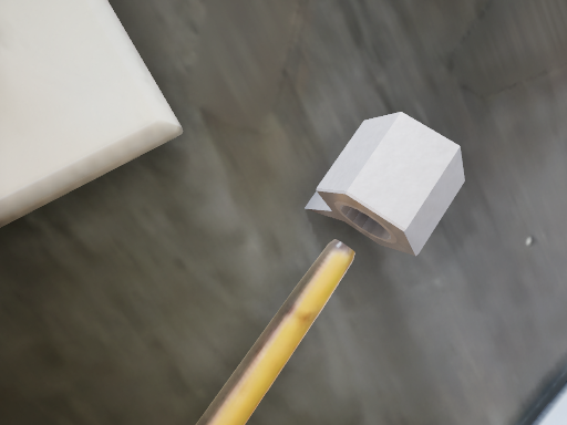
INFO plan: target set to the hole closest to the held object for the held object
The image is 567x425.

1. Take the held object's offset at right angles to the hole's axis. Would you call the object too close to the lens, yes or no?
No

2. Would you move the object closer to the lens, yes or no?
Yes

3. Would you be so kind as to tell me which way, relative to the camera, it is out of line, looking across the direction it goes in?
Away from the camera

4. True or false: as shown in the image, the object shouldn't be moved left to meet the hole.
True

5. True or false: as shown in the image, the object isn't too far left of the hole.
False
